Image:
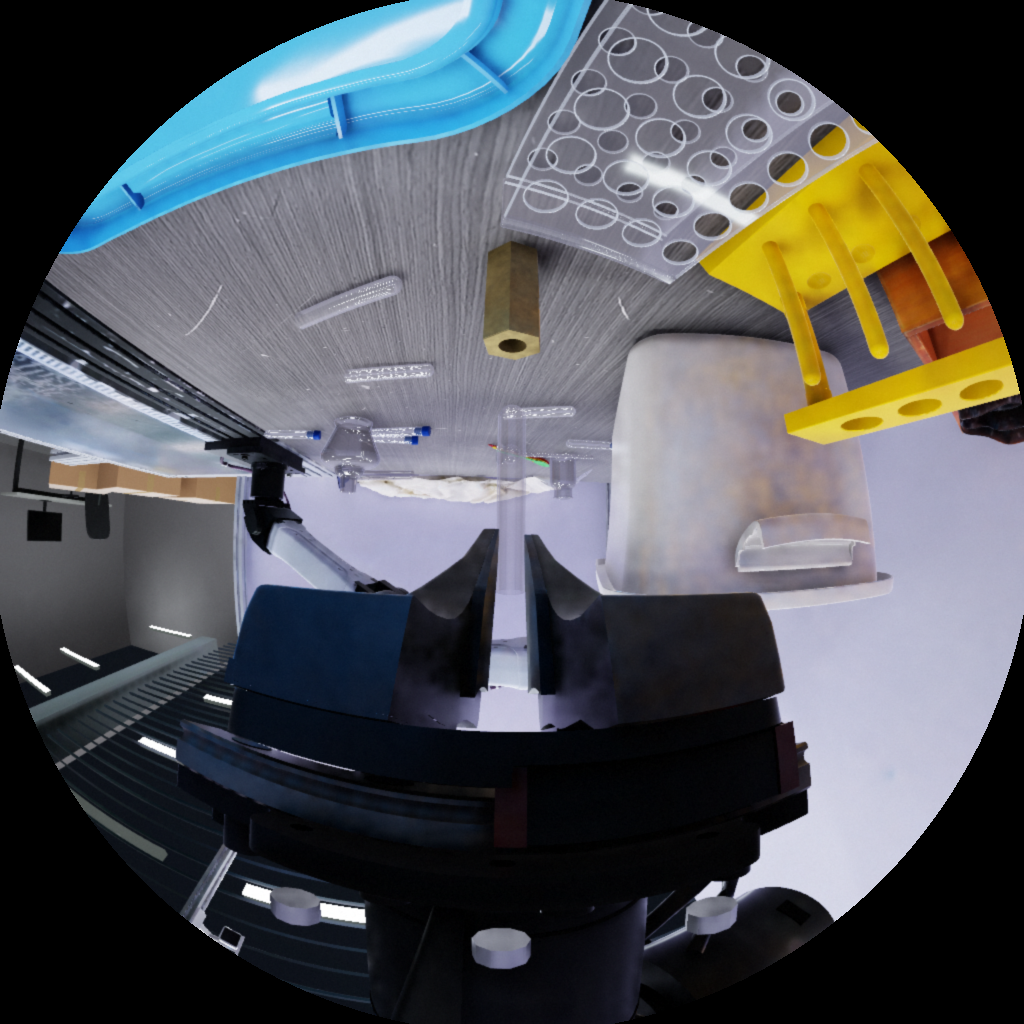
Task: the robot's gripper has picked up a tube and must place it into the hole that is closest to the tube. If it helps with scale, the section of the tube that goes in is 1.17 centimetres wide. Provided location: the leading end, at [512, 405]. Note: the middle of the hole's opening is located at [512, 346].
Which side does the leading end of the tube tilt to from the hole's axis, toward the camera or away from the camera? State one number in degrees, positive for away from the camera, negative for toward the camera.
-4
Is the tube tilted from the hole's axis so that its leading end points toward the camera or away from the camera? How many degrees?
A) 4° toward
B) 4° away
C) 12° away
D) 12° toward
A
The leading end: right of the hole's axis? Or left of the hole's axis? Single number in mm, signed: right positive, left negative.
0.2
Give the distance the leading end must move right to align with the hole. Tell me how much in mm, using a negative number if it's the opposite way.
-0.2
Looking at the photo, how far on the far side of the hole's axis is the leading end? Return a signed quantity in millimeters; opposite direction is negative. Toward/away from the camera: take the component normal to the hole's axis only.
0.5
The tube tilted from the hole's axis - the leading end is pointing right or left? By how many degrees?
0°
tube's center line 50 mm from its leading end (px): [510, 524]
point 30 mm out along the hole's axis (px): [511, 407]
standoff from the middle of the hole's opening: 29.0 mm
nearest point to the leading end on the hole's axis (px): [511, 404]
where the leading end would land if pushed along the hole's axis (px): [512, 346]
